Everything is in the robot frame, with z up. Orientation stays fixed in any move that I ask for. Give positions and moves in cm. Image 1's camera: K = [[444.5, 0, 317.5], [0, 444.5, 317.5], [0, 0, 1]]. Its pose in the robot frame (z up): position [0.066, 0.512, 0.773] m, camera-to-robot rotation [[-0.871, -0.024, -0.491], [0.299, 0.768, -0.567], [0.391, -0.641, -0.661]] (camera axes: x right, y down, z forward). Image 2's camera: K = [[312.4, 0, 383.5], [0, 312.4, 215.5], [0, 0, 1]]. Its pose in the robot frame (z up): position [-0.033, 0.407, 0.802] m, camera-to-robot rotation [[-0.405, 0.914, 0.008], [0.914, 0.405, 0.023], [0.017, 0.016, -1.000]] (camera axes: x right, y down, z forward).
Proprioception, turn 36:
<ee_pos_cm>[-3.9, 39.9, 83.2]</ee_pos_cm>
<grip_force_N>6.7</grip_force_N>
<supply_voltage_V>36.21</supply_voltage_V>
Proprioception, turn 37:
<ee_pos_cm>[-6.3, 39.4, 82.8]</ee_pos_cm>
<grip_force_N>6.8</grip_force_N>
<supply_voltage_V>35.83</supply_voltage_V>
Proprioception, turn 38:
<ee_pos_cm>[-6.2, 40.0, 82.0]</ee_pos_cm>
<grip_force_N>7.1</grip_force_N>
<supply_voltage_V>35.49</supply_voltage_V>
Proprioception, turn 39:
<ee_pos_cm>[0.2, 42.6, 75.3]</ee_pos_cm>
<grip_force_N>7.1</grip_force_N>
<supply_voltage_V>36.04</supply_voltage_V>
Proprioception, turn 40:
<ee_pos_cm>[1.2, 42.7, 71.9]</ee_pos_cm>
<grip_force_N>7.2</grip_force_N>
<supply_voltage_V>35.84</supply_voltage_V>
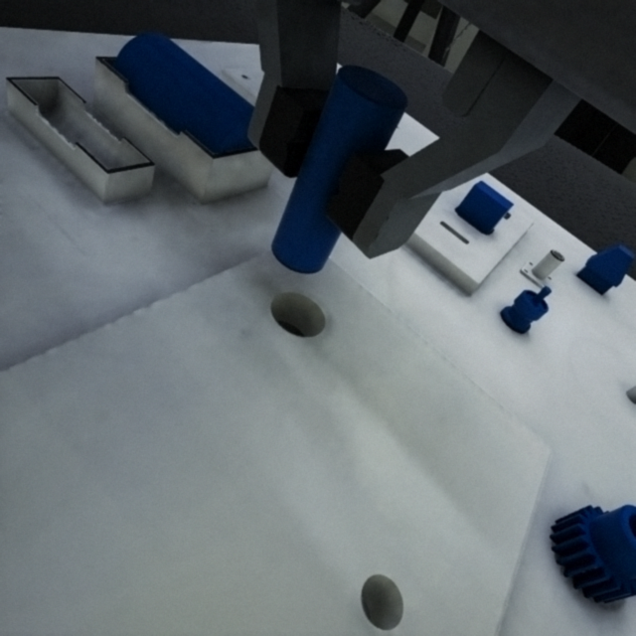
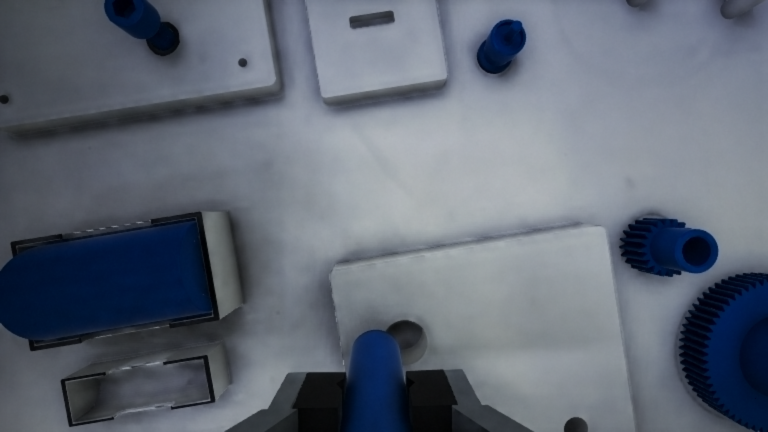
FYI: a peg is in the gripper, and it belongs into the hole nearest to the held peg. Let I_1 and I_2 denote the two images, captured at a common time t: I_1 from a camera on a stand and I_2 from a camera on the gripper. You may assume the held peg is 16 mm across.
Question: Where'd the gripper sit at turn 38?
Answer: [-6.2, 40.0, 82.0]

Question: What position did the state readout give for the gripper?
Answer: [1.2, 42.7, 71.9]

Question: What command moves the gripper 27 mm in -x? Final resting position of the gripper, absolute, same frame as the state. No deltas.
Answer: [-1.5, 42.7, 71.9]

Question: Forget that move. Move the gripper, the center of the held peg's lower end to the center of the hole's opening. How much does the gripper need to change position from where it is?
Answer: [-0.2, 1.1, -1.3]
